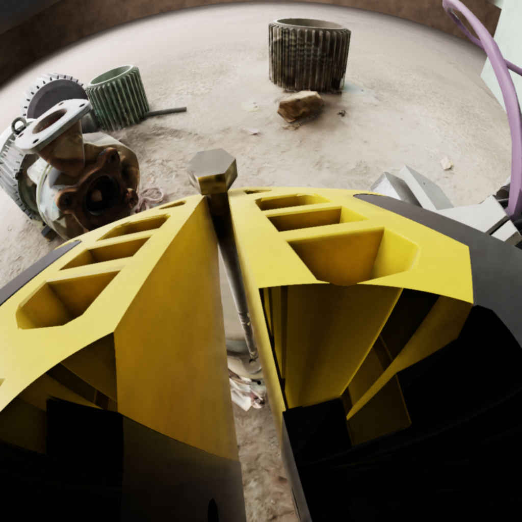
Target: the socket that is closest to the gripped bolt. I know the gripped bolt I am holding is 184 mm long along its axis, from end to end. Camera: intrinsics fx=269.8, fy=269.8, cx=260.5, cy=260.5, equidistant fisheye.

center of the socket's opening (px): (252, 361)
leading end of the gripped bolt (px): (254, 356)
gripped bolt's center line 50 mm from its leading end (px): (250, 340)
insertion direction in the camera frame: [0.03, 0.52, 0.85]
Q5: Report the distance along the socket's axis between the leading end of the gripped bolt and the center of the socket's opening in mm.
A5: Unclear when looking along the axis: roughly 0 to 20 mm. A look from the side would help.
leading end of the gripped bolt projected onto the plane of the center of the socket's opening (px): (255, 359)
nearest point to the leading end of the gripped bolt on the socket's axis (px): (251, 359)
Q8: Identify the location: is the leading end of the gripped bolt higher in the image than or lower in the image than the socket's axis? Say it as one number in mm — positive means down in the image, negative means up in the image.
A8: -2
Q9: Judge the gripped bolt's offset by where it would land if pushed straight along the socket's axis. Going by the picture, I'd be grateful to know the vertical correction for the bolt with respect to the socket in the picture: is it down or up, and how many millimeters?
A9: Down, 2 mm
